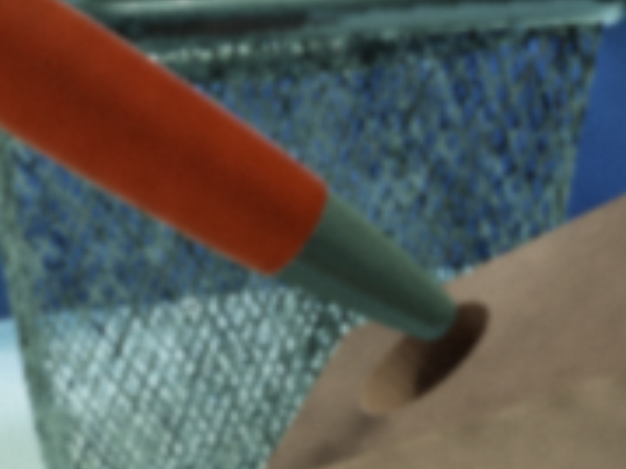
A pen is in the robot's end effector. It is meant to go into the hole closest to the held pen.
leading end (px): x=442, y=321
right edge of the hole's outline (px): x=484, y=304
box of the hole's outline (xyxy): [360, 301, 488, 414]
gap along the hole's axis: 1.9 mm
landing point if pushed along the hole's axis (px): x=455, y=335
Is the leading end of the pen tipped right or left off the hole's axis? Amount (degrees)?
13 degrees right
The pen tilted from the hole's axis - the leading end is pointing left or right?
right
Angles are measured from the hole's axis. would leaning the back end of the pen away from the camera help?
yes
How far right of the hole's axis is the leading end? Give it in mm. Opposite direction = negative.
+3.6
